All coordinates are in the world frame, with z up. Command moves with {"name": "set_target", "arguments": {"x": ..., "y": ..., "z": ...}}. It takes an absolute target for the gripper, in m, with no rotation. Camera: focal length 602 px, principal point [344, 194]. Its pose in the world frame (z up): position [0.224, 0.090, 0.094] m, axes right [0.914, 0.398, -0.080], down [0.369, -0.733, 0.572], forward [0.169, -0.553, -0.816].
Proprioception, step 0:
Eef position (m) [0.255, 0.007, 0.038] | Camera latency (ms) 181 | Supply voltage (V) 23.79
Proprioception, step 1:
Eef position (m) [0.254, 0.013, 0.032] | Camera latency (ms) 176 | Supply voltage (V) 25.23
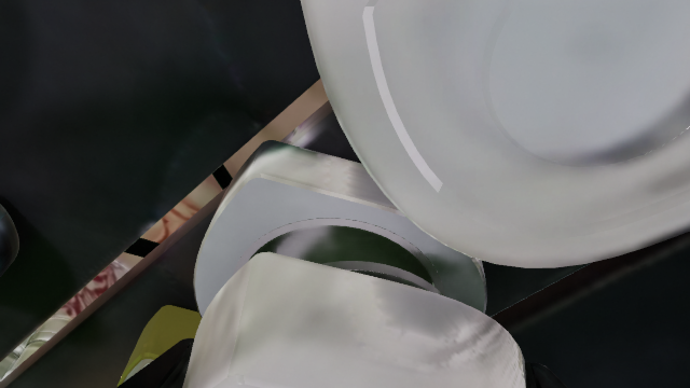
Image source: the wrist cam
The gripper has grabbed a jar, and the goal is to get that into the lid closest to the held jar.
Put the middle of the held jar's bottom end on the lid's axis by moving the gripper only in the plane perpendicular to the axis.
{"name": "set_target", "arguments": {"x": 0.250, "y": 0.011, "z": 0.032}}
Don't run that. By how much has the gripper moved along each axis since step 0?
[-0.001, 0.006, -0.006]
